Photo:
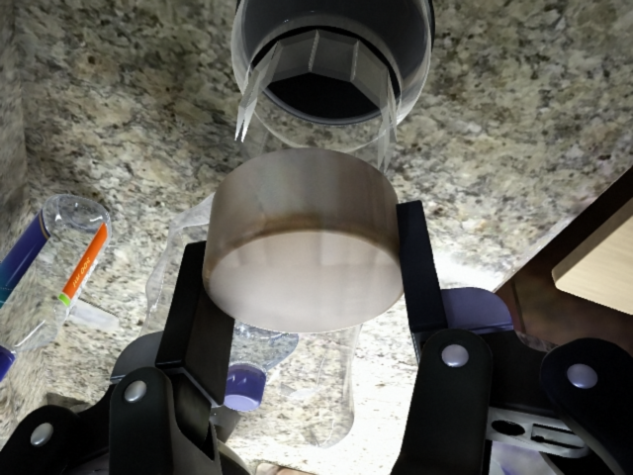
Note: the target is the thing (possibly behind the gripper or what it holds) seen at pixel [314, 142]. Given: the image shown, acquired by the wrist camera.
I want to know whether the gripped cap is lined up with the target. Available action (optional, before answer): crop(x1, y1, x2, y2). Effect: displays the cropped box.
crop(140, 0, 500, 360)
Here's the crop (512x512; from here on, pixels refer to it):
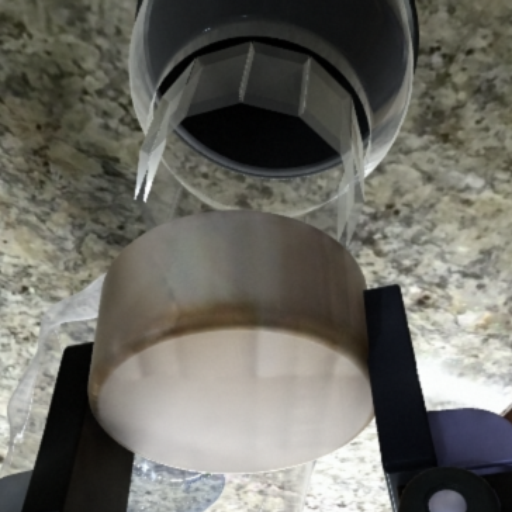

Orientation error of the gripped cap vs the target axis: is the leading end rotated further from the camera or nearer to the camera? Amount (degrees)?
Nearer, 7°

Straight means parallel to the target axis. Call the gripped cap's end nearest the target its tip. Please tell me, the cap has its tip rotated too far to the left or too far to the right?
Too far to the left.

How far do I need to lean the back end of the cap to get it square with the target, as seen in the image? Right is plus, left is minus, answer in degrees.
-8°

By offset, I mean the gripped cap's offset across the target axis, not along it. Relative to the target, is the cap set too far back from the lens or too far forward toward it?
Too far back from the lens, 13.8 mm.

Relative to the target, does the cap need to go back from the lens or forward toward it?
Forward toward the lens, 13.8 mm.
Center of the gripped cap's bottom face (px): (235, 306)
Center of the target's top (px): (247, 202)
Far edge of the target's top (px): (232, 287)
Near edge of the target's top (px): (266, 94)
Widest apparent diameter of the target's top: 230 px
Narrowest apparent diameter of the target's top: 192 px
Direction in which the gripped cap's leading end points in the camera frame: [-0.02, -0.80, 0.60]
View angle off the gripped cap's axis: 50°
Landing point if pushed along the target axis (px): (243, 260)
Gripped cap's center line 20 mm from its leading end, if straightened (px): (221, 386)
